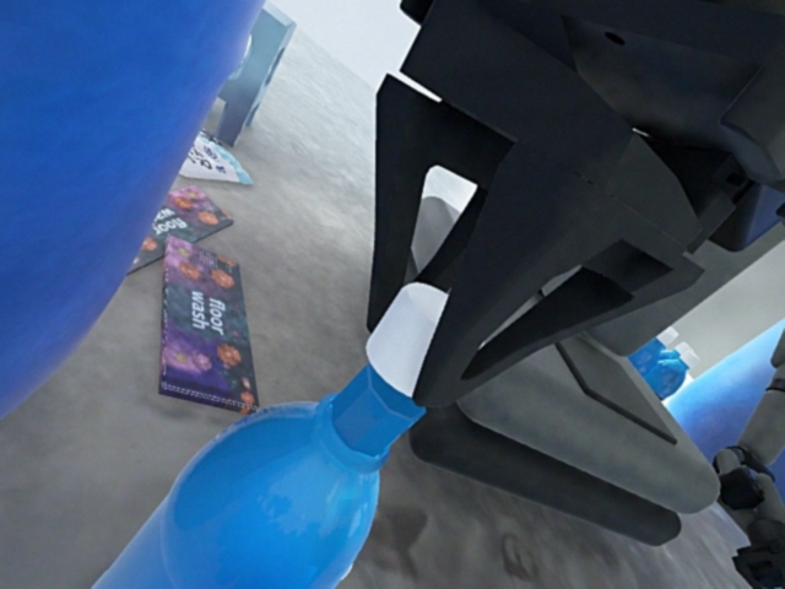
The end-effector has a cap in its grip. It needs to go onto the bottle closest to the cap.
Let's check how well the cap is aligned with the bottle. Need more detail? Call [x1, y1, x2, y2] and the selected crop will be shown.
[310, 310, 460, 460]
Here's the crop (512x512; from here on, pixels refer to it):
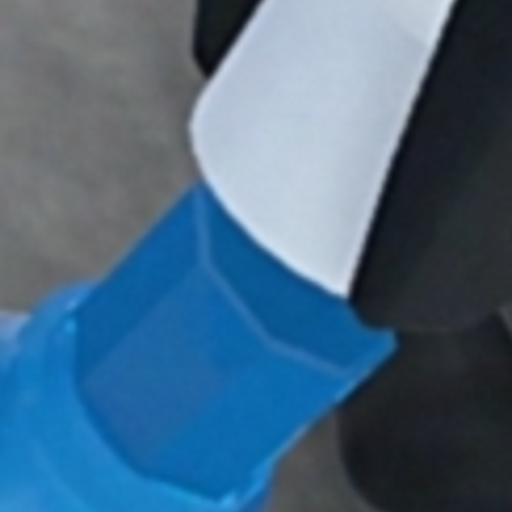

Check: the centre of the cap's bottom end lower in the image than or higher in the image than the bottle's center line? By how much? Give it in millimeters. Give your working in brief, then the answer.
Leading end at (329, 190), bottle at (295, 267)
Gap along the axis ≈ 6.9 mm
Pushed straight on, it lands at (286, 232)
Its miss has a component of 30.5 px up in the image
Scale that way ≈ 10.35 px/mm
Offset = 30.5 / 10.35 = 2.9 mm
=> 2.9 mm higher

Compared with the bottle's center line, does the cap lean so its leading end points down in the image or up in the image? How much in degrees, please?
8 degrees down

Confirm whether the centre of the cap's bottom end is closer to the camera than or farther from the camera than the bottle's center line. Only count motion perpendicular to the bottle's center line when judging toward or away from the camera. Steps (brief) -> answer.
Leading end at (329, 190), bottle at (295, 267)
Gap along the axis ≈ 6.9 mm
Pushed straight on, it lands at (286, 232)
Its miss has a component of 17.3 px farther from the camera
Scale that way ≈ 5.51 px/mm
Offset = 17.3 / 5.51 = 3.1 mm
=> Farther
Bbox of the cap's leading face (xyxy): [190, 83, 462, 312]
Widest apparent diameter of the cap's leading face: 322 px
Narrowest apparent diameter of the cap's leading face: 155 px
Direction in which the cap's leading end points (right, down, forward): [-0.50, 0.78, 0.38]
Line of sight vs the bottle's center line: 57 degrees
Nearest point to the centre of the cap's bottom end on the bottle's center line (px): (339, 224)
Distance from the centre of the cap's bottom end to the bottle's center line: 4.3 mm
